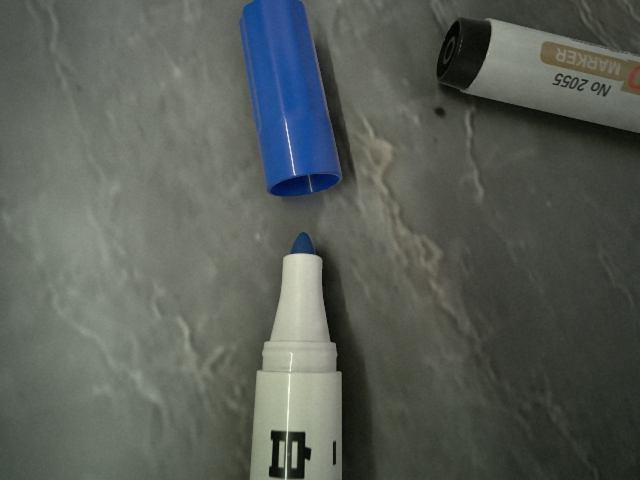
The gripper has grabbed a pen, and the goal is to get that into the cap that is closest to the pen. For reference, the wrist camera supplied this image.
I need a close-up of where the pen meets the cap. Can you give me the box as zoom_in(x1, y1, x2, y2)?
zoom_in(130, 160, 410, 440)
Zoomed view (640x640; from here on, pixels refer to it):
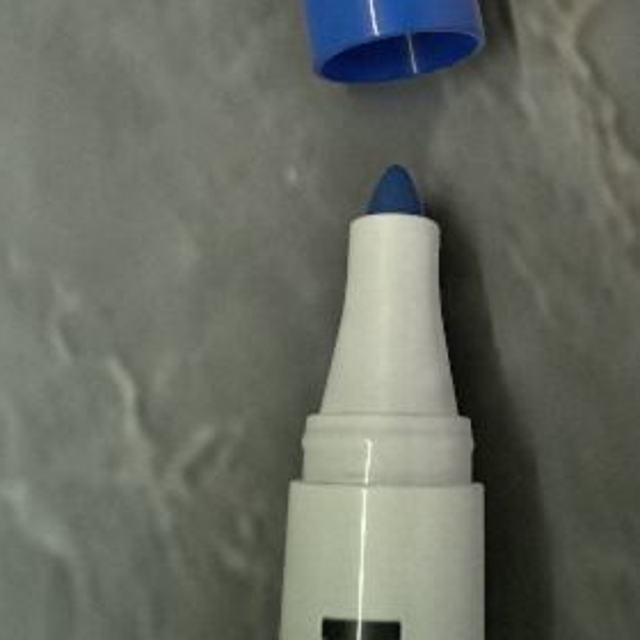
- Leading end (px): (396, 165)
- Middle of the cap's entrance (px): (399, 58)
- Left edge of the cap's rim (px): (323, 72)
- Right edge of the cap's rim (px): (475, 45)
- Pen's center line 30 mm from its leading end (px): (384, 578)
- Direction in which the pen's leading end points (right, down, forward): [0.02, -0.95, 0.30]
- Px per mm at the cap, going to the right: 12.4
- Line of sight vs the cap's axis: 74.7°
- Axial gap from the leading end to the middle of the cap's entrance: 8.5 mm
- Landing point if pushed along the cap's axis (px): (377, 62)
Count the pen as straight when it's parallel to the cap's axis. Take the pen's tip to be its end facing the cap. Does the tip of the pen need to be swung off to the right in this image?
No.
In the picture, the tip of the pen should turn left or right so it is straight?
left
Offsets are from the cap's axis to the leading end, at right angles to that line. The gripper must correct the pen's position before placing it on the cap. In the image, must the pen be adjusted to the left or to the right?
To the right
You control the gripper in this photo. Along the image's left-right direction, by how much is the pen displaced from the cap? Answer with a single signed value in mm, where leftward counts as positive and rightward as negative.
+1.8 mm
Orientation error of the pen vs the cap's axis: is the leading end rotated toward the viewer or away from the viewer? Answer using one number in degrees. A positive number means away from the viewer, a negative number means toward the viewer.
+10.5
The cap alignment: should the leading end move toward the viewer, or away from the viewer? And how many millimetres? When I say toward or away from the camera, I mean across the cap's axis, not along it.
0.0 mm
